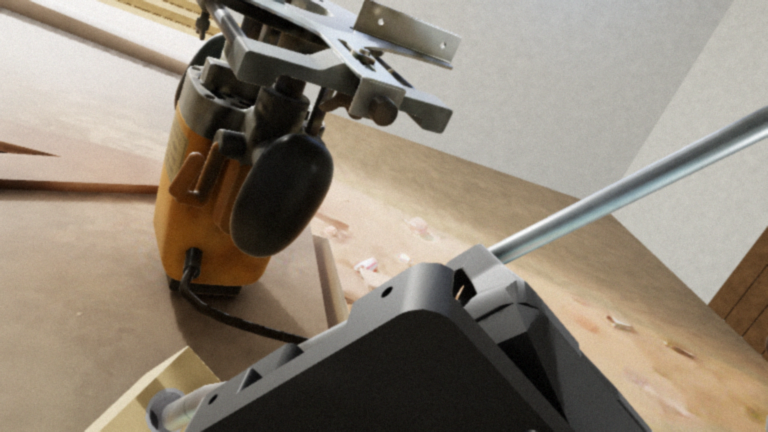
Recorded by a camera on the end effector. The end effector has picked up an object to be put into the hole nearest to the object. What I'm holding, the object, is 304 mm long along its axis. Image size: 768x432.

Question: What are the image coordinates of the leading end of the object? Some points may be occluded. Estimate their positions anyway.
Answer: [173, 416]
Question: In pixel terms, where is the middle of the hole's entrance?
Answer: [168, 411]
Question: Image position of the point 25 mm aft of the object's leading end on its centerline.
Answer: [202, 402]
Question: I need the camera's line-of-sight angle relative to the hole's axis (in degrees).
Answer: 27
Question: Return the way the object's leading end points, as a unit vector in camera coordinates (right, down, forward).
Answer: [-0.73, 0.46, 0.52]
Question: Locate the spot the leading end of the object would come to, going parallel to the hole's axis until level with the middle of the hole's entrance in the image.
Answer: [170, 418]
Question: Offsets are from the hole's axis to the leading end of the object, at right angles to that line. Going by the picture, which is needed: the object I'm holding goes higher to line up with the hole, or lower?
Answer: higher
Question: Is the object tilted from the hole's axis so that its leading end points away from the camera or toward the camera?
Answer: toward
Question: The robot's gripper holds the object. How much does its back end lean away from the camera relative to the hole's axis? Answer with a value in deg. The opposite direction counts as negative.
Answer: 7
